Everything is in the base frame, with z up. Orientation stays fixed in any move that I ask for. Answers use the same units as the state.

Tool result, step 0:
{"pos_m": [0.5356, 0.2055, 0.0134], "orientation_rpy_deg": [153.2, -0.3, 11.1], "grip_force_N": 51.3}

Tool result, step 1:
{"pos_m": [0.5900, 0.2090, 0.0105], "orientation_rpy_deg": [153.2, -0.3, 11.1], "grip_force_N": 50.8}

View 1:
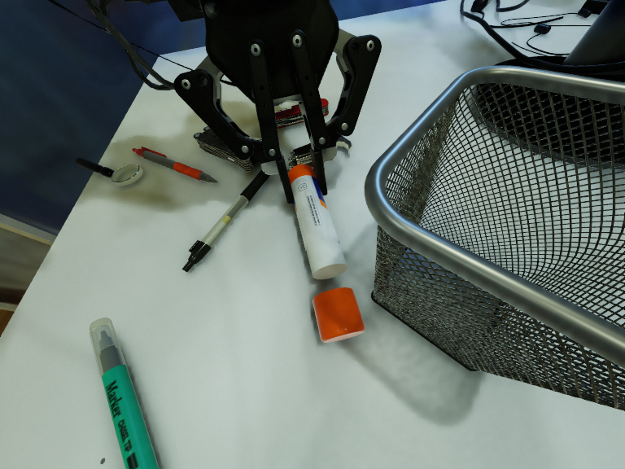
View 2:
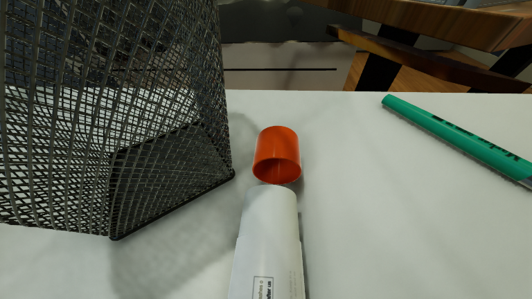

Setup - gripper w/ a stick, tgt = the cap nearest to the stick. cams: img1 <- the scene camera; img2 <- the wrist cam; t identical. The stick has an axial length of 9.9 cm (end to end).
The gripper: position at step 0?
[0.5356, 0.2055, 0.0134]
